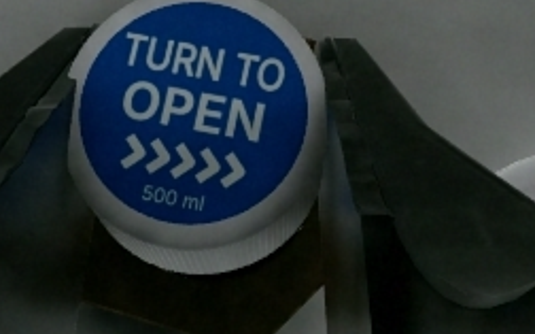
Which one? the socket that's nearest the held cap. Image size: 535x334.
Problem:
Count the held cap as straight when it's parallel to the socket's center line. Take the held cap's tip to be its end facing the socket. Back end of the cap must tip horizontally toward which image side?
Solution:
Right

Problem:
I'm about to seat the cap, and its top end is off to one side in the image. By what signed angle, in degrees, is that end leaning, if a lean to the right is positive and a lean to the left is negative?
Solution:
-2°

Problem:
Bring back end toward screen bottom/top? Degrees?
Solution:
Toward screen bottom, 7°
